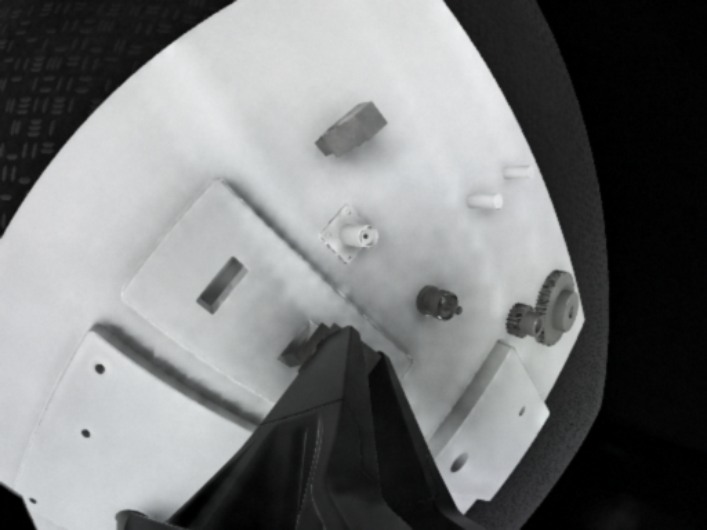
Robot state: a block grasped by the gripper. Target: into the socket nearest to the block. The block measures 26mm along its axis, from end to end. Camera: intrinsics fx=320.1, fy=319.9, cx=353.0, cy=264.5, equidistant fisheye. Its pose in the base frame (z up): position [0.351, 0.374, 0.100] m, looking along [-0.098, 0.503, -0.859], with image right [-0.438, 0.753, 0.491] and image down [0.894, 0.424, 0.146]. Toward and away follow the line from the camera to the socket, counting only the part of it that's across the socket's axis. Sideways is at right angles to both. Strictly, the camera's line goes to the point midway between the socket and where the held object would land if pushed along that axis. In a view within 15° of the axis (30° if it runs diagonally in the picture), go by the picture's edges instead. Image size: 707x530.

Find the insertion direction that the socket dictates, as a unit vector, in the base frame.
[0.00, 0.00, -1.00]

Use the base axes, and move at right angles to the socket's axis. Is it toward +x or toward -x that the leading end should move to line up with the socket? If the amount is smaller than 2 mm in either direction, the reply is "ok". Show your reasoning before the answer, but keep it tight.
Move to the right ≈ -3.9 mm, along [-0.93, 0.36, 0.00]
Move away from the viewer ≈ -2.8 mm, along [0.36, 0.93, 0.00]
x: -3.9 × -0.93 + -2.8 × 0.36 = 2.6 mm
Final answer: +x

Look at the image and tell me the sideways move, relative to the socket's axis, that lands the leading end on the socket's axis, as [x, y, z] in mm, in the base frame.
[2.6, -4.0, 0.0]

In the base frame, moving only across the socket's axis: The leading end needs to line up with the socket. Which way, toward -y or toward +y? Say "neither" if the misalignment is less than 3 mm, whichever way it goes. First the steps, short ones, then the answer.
Move to the right ≈ -3.9 mm, along [-0.93, 0.36, 0.00]
Move away from the viewer ≈ -2.8 mm, along [0.36, 0.93, 0.00]
y: -3.9 × 0.36 + -2.8 × 0.93 = -4.0 mm
Final answer: -y

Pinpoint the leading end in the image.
(315, 345)

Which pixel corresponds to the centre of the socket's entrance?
(302, 346)

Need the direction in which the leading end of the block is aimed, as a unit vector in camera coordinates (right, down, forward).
[-0.50, -0.13, 0.86]

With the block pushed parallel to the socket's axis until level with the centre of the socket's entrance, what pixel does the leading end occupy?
(314, 343)

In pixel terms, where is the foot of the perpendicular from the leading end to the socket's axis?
(303, 348)
